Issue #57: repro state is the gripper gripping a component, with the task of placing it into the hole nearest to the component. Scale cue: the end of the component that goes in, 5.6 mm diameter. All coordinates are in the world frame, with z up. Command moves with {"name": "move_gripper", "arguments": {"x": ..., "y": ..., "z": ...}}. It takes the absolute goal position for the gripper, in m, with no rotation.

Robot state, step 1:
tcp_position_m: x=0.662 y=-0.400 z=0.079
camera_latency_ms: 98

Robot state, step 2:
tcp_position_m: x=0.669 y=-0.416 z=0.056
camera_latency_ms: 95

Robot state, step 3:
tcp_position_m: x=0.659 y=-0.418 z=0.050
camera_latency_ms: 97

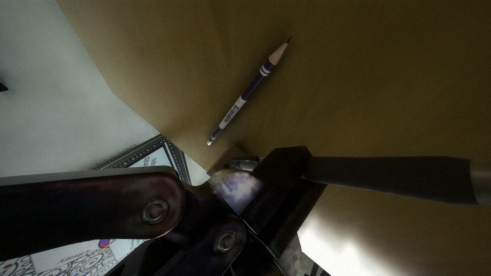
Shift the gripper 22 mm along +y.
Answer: {"name": "move_gripper", "arguments": {"x": 0.659, "y": -0.396, "z": 0.050}}
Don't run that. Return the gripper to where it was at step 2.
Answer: {"name": "move_gripper", "arguments": {"x": 0.669, "y": -0.416, "z": 0.056}}
